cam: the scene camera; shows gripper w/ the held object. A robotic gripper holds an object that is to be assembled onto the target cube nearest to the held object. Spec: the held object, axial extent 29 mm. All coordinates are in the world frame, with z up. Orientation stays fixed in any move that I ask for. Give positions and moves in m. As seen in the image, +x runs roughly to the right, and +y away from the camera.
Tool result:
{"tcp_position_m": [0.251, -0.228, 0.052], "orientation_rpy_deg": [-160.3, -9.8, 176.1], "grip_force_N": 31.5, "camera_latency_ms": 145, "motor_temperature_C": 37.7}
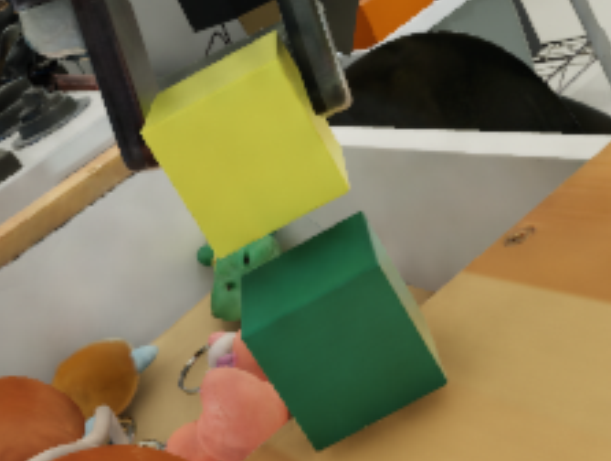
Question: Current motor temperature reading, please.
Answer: 37.7 C
